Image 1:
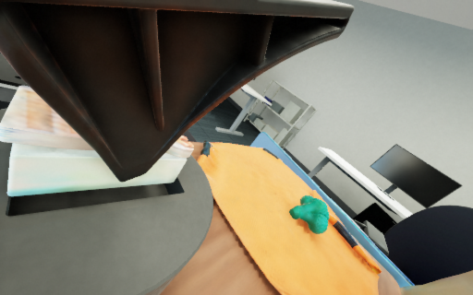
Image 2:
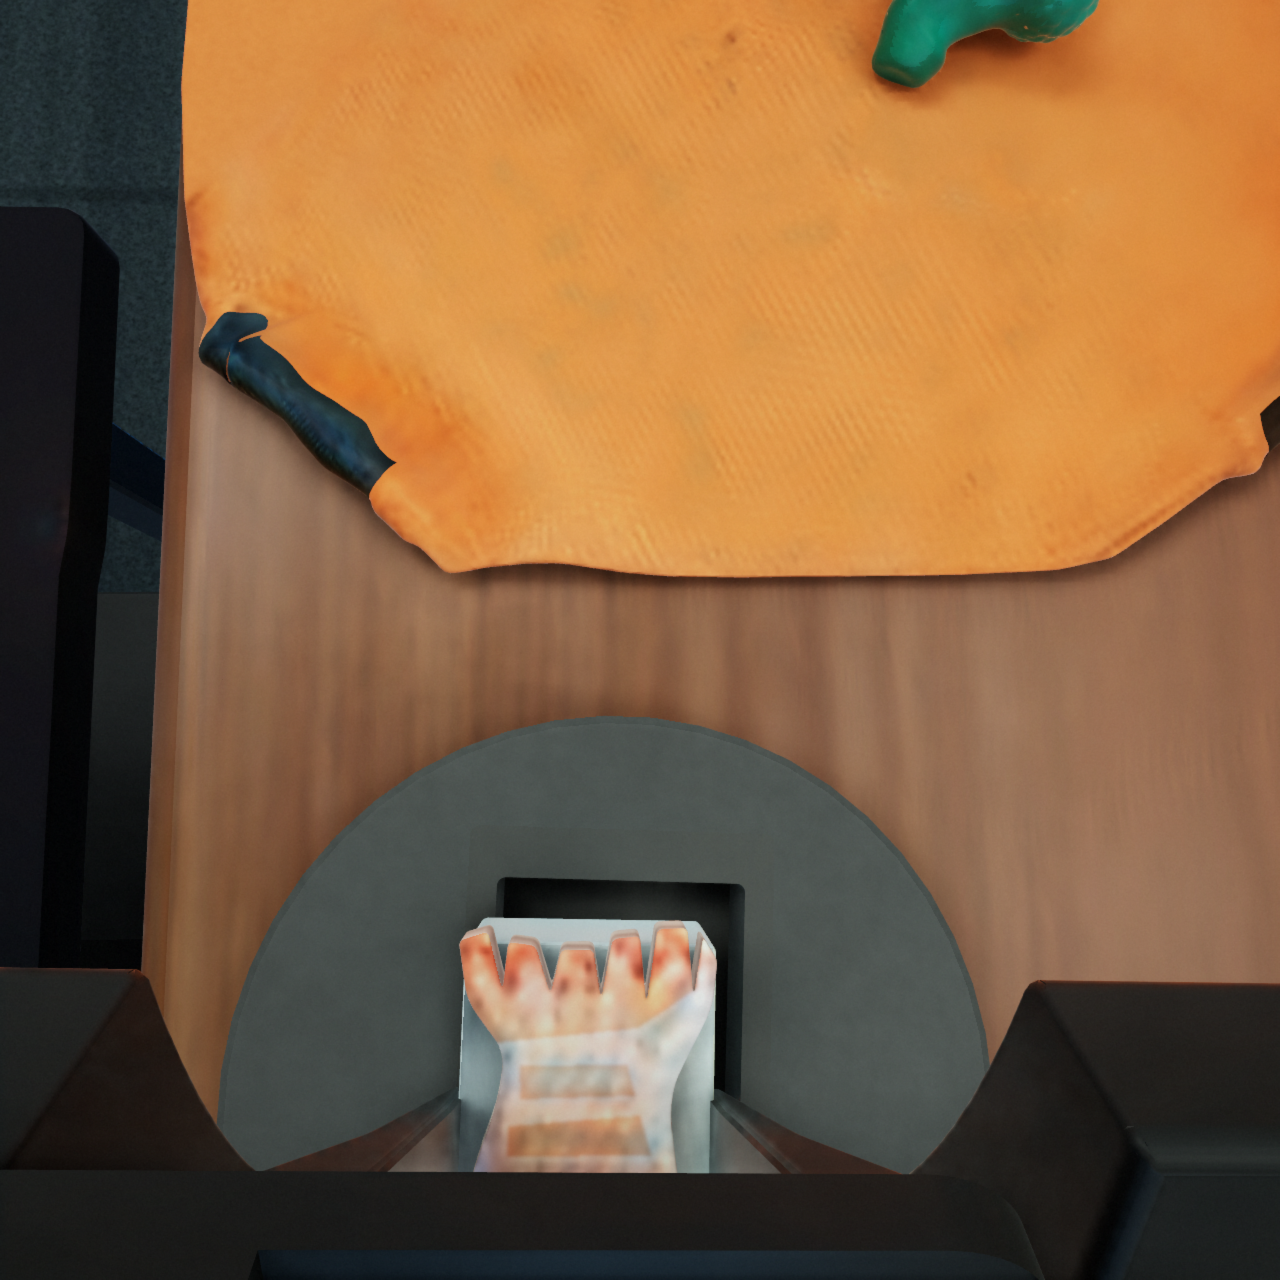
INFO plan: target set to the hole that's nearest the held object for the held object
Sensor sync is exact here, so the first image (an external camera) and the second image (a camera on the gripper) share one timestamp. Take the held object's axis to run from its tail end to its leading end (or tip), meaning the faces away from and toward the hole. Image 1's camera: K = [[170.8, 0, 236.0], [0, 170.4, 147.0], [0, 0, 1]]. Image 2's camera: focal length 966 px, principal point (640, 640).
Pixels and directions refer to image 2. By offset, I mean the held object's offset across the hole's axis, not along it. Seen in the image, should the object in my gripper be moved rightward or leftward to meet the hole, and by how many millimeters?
Rightward, 4.8 mm
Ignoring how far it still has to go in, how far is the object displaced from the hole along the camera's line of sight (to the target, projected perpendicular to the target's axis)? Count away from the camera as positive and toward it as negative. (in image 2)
+2.9 mm
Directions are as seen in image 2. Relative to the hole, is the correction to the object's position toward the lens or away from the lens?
Toward the lens
